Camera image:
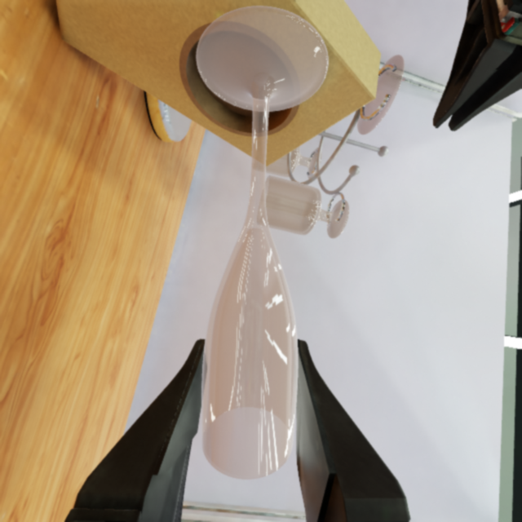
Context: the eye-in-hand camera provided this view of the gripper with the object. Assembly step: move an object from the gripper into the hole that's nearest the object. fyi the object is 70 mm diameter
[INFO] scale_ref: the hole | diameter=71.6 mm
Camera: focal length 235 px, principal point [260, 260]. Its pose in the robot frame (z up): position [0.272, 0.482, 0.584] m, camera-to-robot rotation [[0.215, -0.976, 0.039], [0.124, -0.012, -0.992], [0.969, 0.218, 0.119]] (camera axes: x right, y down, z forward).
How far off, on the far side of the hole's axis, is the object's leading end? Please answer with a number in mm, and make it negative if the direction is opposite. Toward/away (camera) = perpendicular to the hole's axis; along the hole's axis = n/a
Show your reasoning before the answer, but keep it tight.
Leading end at [262, 69], hole at [240, 93]
Gap along the axis ≈ 9.6 mm
Pushed straight in, it lands at [265, 55]
Its miss has a component of 44.2 px nearer to the camera
Scale that way ≈ 1.49 px/mm
Offset = 44.2 / 1.49 = 29.7 mm
=> -29.7
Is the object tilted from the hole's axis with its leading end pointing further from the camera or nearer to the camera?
nearer
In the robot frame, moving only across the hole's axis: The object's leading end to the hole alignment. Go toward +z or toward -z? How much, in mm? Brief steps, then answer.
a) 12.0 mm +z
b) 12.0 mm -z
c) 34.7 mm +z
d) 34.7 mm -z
Move to the right ≈ -9.1 mm, along [-0.02, -0.10, 0.99]
Move further from the camera ≈ 29.6 mm, along [-0.15, -0.98, -0.10]
z: -9.1 × 0.99 + 29.6 × -0.1 = -12.0 mm
=> b
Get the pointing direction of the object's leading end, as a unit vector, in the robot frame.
[0.98, 0.07, -0.18]
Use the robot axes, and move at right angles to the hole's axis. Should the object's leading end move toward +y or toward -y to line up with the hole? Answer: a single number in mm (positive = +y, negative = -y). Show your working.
Move to the right ≈ -9.1 mm, along [-0.02, -0.10, 0.99]
Move further from the camera ≈ 29.6 mm, along [-0.15, -0.98, -0.10]
y: -9.1 × -0.1 + 29.6 × -0.98 = -28.1 mm
=> -28.1
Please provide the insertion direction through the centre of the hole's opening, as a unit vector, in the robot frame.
[0.99, -0.15, 0.00]
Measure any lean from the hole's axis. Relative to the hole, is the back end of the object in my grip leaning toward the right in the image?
Yes
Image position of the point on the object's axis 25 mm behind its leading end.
[260, 116]
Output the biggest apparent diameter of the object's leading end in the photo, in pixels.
132
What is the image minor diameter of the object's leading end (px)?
103
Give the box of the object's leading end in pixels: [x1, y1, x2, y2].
[196, 4, 328, 107]
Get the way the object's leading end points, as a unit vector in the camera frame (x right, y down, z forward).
[0.04, -1.00, -0.06]
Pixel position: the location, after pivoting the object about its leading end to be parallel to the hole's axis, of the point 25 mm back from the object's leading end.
[253, 108]
